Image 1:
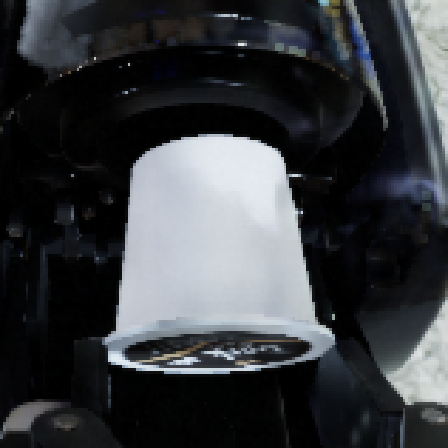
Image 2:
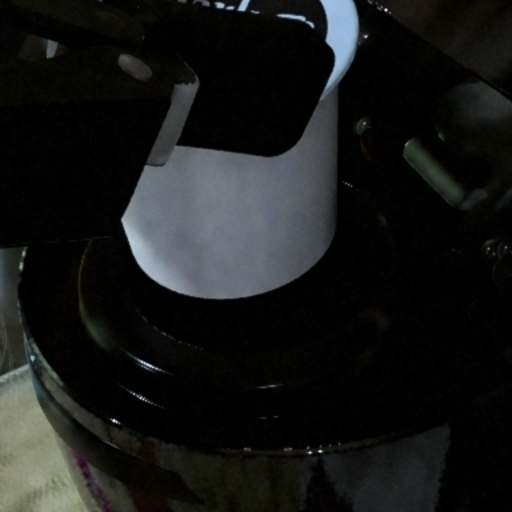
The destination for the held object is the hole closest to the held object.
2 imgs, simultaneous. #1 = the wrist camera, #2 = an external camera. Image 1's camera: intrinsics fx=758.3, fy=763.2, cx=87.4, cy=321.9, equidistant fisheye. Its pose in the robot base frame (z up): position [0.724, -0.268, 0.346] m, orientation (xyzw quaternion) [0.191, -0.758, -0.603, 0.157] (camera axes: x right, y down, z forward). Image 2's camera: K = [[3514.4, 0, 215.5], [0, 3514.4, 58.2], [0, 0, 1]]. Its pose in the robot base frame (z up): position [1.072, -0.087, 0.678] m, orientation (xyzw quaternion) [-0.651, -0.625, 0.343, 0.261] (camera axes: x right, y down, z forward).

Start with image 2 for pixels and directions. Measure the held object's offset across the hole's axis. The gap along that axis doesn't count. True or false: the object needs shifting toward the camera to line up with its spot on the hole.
True

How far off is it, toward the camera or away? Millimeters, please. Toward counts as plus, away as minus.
-2 mm

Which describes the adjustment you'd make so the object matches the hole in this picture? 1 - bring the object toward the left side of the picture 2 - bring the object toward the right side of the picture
2

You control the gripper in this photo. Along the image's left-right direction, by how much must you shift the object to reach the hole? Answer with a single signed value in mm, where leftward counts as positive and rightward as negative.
-4 mm

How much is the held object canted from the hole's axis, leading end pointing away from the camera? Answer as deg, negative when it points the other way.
0.5

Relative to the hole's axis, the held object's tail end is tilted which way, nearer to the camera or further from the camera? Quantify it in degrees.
0.5° nearer

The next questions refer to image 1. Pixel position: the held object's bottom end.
(208, 170)

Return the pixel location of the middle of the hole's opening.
(193, 150)

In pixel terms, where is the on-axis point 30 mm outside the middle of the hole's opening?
(200, 269)

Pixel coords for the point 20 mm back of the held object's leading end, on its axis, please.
(213, 251)

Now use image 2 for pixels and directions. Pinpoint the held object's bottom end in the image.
(233, 226)

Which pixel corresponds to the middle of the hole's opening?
(258, 257)

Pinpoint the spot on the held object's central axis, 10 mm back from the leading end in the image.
(226, 183)

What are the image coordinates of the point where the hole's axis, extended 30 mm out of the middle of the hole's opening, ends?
(238, 127)

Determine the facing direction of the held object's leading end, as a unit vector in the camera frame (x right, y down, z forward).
[0.12, 0.76, 0.64]

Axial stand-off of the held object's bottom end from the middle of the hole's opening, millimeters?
7 mm

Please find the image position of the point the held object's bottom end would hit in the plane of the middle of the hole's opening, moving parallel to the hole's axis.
(237, 254)

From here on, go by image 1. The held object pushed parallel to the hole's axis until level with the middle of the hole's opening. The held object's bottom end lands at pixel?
(206, 145)
